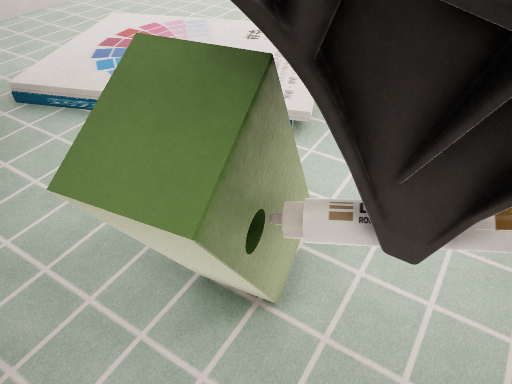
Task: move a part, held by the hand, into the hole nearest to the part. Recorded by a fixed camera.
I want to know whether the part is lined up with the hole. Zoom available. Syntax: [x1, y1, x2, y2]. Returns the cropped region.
[180, 120, 400, 340]
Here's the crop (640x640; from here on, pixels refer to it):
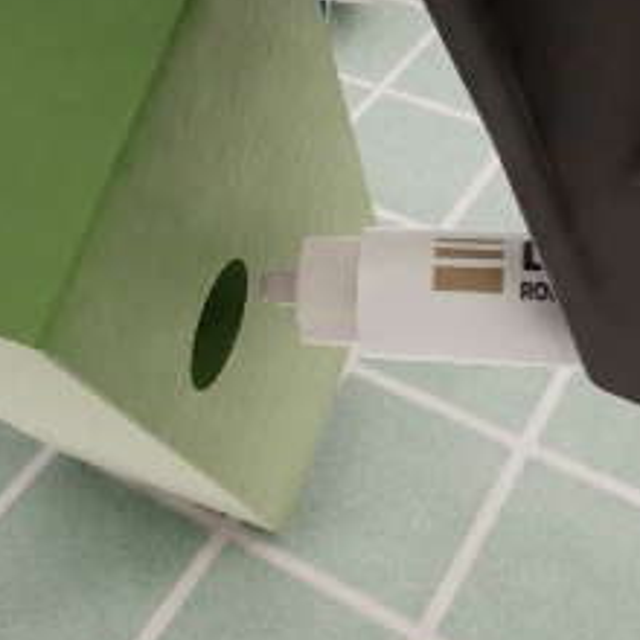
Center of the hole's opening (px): [220, 324]
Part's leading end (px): [259, 287]
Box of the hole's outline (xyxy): [190, 258, 247, 391]
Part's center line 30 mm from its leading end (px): [511, 296]
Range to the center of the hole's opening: 14.1 cm
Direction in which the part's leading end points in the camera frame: [-0.97, -0.02, 0.26]
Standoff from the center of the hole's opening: 3 mm
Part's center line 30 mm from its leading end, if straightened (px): [500, 360]
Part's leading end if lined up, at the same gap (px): [240, 331]
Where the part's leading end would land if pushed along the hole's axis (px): [238, 281]
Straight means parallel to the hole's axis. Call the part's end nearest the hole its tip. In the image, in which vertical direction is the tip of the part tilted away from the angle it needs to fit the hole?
Down
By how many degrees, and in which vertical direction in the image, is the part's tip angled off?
14° down
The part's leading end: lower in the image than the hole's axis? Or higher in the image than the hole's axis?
Higher
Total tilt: 14°
